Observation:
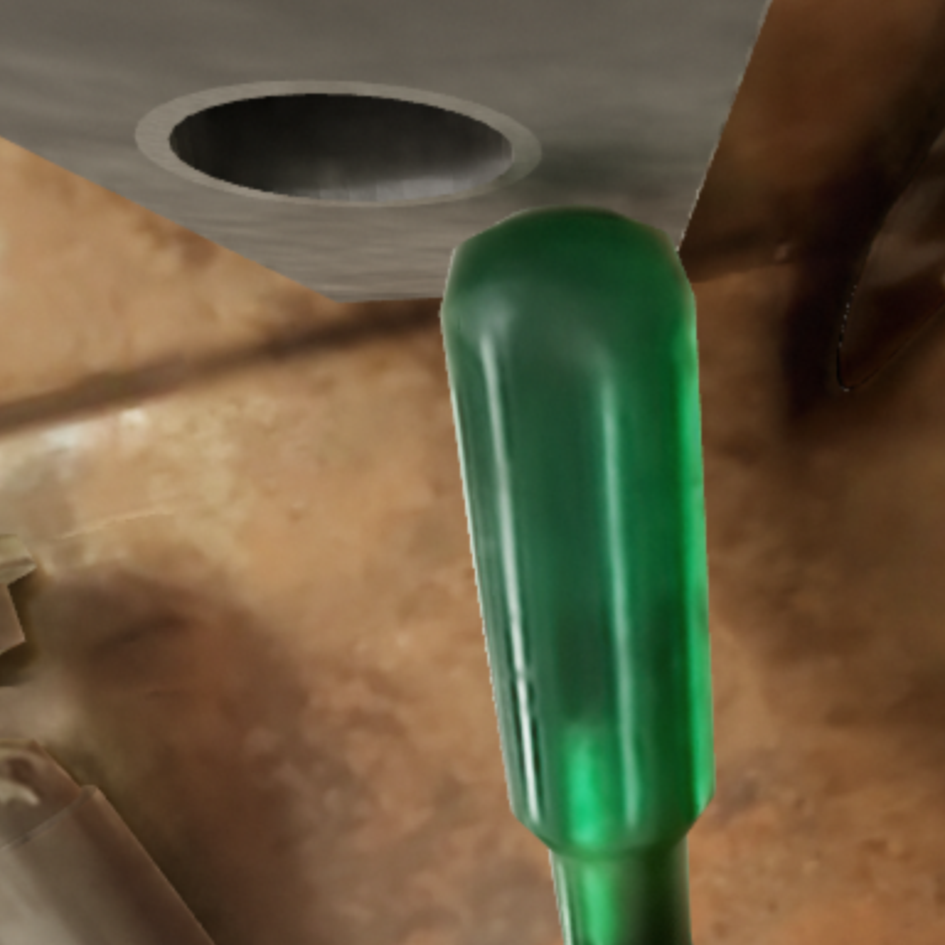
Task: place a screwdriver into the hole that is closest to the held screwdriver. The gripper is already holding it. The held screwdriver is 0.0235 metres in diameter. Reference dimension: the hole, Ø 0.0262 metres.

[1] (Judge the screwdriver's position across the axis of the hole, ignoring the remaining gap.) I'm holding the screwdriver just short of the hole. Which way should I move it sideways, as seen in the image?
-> Left.

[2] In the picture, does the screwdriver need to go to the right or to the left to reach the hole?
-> It needs to go to the left.

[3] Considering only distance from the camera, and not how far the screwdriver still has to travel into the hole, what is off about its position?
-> It is too far from the camera

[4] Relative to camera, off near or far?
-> Far
